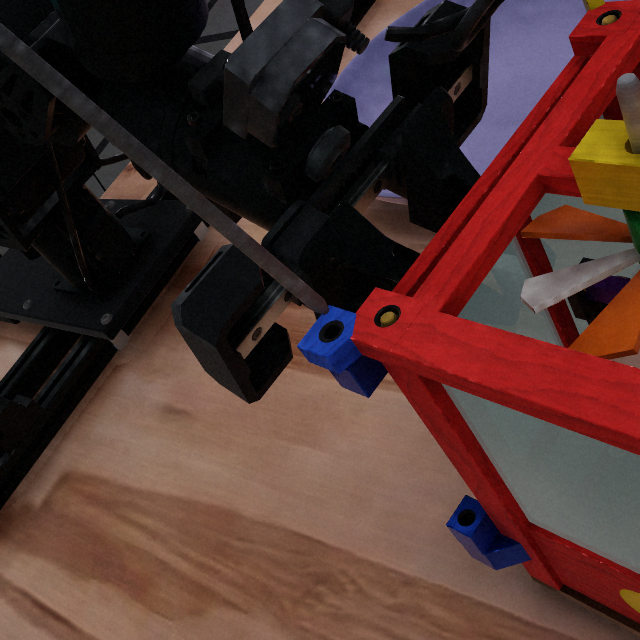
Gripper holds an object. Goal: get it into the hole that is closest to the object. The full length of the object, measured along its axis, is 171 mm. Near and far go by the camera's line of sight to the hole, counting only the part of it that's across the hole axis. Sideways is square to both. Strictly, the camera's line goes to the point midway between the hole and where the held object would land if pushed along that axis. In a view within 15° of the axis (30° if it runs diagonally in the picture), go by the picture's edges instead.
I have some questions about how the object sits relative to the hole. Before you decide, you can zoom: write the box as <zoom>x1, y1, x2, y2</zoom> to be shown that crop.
<zoom>240, 230, 370, 360</zoom>
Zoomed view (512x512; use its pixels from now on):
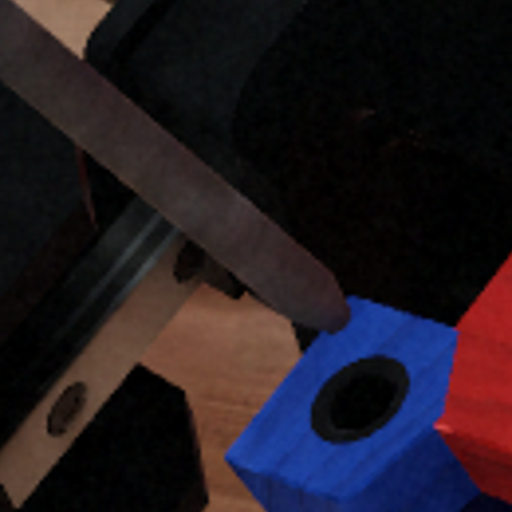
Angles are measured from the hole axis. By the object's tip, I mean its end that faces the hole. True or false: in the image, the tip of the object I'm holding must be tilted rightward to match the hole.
False
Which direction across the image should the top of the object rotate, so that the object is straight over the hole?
Right
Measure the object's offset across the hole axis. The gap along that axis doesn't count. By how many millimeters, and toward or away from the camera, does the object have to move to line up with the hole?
2.2 mm toward the camera.
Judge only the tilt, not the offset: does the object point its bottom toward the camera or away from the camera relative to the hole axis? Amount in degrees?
Toward, 8°
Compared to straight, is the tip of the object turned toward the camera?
Yes
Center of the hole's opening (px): (359, 399)
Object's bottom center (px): (342, 323)
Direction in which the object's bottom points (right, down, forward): [0.66, 0.55, 0.51]
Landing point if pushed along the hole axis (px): (372, 365)
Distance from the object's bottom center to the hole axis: 3.1 mm
